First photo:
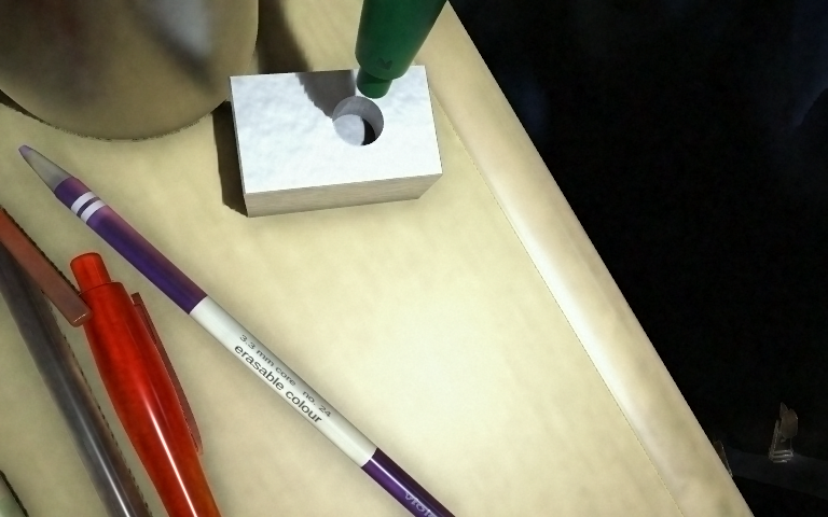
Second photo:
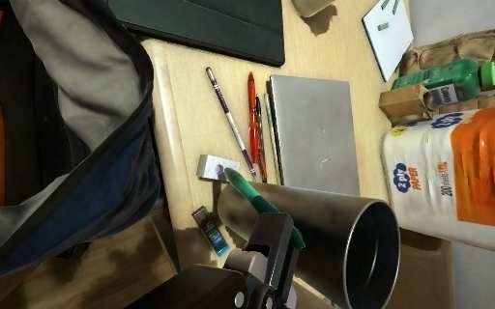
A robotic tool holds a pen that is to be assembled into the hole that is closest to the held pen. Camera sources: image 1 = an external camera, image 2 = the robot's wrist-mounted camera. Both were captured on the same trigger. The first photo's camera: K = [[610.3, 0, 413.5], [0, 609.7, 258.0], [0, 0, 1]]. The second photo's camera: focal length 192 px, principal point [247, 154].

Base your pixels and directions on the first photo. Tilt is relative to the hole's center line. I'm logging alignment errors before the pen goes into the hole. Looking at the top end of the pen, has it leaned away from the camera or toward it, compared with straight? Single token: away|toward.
away
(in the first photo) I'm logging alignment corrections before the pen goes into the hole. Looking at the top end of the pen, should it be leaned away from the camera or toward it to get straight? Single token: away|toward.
toward
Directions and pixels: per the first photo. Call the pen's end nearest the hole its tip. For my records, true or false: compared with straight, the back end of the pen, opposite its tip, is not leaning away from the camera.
False
